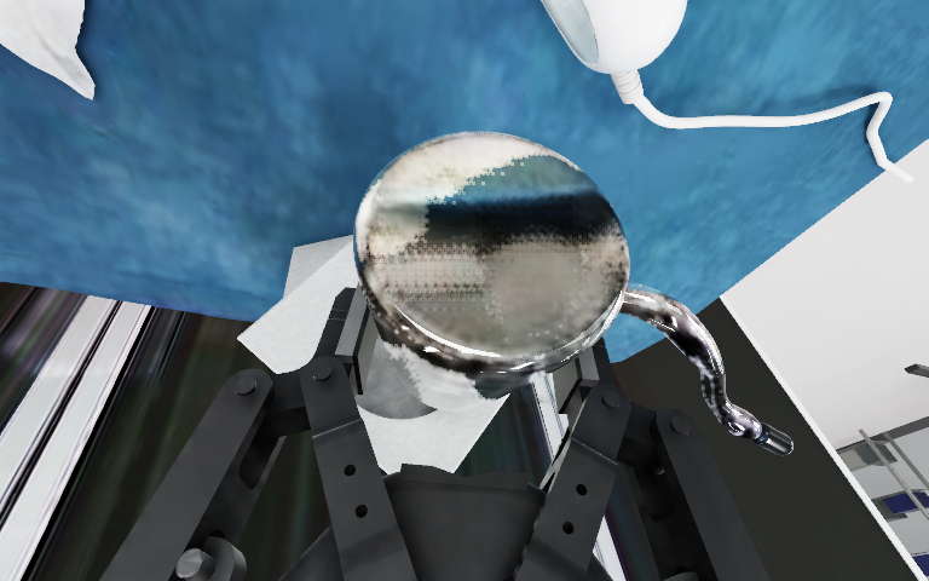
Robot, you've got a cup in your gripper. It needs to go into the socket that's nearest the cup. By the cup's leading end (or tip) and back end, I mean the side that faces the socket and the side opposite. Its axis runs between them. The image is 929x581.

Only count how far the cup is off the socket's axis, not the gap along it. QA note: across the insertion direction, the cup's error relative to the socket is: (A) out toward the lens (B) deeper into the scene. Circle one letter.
A

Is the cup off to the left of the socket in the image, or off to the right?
It's off to the right.

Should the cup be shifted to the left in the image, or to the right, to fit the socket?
It should be shifted to the left.

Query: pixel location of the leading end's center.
[456, 344]

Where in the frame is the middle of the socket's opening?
[404, 345]

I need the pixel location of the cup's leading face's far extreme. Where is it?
[464, 286]

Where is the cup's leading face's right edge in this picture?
[520, 355]

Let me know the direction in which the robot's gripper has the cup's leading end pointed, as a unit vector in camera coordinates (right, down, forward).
[-0.13, 0.44, 0.89]

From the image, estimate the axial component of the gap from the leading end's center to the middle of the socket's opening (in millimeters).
17.3 mm

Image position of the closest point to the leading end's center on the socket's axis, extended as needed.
[404, 332]

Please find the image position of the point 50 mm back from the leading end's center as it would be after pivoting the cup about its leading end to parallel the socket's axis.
[474, 296]

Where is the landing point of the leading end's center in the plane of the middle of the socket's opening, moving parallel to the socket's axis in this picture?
[452, 355]
